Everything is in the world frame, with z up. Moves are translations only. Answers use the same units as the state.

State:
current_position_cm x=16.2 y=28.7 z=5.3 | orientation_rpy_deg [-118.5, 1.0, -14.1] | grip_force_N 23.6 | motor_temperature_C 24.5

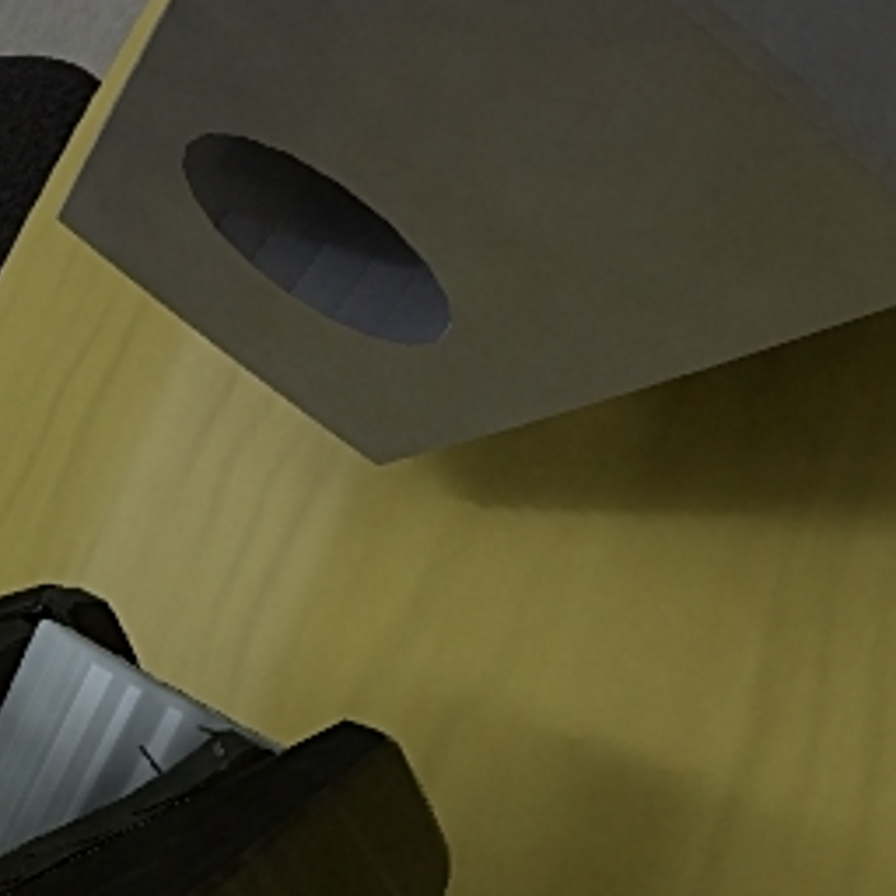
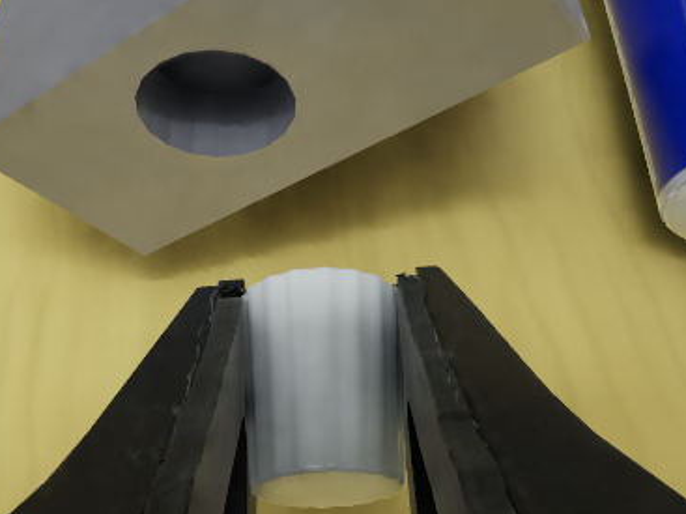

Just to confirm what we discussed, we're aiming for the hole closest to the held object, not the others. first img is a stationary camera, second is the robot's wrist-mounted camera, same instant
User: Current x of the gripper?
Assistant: 16.2
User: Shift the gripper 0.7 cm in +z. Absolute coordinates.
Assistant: x=16.2 y=28.7 z=6.0
